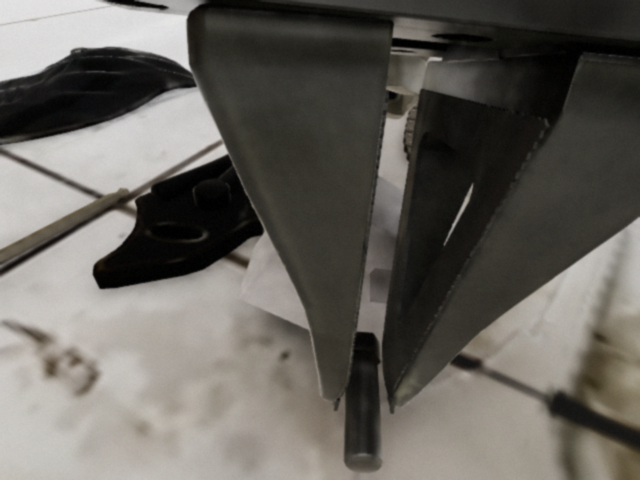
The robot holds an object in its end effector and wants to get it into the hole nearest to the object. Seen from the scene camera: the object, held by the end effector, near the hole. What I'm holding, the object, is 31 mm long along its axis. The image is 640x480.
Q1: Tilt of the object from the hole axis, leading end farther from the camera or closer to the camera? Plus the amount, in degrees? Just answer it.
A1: 4 deg farther
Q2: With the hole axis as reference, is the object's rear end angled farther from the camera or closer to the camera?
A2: closer
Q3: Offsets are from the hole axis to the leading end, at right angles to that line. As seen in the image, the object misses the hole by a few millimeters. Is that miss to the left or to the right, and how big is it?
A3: To the left, 7.7 mm
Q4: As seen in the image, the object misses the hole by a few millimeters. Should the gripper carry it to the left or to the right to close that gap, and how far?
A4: To the right, 7.7 mm
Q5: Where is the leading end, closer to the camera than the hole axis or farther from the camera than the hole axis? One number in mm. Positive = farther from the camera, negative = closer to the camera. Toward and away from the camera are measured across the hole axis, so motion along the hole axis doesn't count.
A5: 3.2
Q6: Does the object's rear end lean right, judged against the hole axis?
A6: yes
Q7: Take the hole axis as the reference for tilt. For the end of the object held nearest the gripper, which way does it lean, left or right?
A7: right
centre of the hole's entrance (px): [387, 287]
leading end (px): [360, 341]
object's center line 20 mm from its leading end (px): [362, 412]
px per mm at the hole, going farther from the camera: 2.3
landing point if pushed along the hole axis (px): [361, 294]
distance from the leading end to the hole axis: 8.3 mm
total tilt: 4 deg
